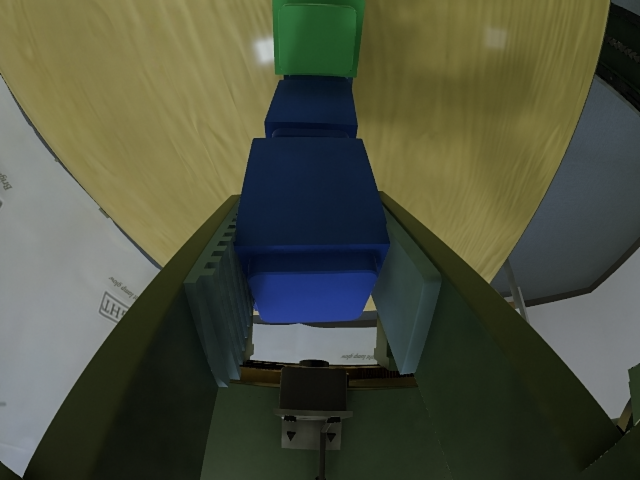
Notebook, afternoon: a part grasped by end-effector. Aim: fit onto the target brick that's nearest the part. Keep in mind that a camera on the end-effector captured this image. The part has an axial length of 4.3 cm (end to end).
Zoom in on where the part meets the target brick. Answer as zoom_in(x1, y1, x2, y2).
zoom_in(150, 20, 490, 360)
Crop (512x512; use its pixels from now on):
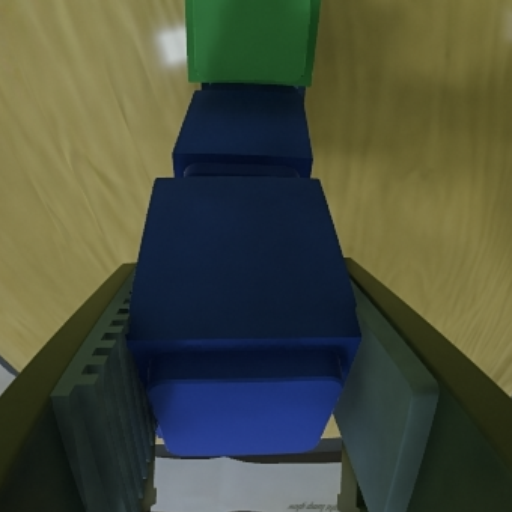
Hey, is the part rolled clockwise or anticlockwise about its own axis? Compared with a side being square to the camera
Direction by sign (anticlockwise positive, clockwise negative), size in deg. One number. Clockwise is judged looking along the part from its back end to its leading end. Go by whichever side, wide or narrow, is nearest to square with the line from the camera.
-2.9
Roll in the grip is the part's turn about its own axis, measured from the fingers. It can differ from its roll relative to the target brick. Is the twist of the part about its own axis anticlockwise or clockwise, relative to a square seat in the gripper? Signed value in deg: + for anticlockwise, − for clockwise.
-1.5
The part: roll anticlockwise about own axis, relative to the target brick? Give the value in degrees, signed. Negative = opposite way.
-0.6
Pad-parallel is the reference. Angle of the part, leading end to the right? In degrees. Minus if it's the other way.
0.1
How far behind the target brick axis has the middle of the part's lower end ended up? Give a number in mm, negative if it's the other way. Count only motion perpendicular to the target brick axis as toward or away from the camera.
-3.9
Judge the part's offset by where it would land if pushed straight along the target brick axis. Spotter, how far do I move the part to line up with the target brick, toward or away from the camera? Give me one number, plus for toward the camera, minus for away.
-3.9 mm
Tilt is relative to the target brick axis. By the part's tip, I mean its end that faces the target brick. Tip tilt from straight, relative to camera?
2.2° away from the camera.
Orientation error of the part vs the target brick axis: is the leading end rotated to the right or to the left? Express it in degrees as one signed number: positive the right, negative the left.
-4.4
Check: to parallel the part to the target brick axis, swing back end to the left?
Yes
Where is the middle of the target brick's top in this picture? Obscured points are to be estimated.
[239, 221]
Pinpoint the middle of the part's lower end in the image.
[235, 238]
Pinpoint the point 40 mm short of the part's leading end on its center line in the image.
[243, 406]
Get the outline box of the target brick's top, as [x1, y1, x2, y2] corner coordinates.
[179, 173, 303, 263]
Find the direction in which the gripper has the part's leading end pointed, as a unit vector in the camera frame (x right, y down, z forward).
[-0.06, -0.79, 0.60]
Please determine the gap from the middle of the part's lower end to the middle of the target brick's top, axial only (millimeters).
10.6 mm
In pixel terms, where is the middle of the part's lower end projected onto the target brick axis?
[237, 251]
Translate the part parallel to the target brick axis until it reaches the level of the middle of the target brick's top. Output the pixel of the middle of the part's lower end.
[238, 208]
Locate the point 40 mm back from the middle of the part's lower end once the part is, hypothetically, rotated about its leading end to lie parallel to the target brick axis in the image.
[223, 410]
